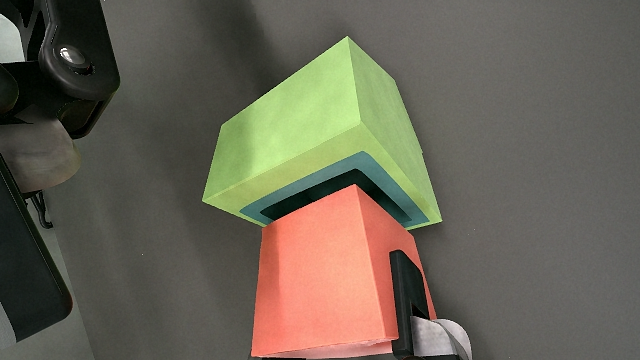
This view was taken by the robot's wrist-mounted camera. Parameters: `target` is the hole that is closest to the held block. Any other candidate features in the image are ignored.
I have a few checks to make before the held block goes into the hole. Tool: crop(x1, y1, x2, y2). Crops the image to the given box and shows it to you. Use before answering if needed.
crop(170, 30, 500, 360)
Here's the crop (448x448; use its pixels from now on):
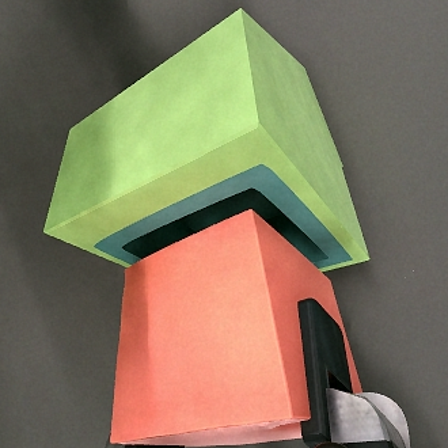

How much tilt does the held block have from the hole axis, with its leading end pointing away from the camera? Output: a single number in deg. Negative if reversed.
5

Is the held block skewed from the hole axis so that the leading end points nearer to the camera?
no

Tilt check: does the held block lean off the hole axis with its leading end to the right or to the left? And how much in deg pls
0°

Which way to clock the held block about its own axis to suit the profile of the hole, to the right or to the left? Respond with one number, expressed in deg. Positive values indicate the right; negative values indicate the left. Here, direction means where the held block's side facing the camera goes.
1

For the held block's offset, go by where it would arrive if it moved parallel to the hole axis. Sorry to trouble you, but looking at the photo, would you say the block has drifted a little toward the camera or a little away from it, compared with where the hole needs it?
away

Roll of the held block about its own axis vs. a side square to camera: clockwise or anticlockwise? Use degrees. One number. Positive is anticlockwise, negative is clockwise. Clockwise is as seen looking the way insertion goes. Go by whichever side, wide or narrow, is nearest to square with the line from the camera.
32

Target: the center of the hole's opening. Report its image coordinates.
[226, 252]

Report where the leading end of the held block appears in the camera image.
[228, 273]

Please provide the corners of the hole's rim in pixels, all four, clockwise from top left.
[112, 245], [255, 186], [330, 258], [210, 290]

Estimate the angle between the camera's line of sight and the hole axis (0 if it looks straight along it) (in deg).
65

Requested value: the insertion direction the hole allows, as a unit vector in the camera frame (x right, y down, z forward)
[-0.02, -0.83, 0.55]

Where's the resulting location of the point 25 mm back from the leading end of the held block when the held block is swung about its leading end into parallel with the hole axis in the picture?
[232, 337]

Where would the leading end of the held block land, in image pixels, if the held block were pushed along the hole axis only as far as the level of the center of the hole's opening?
[227, 256]

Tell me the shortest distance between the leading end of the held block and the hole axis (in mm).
4.0
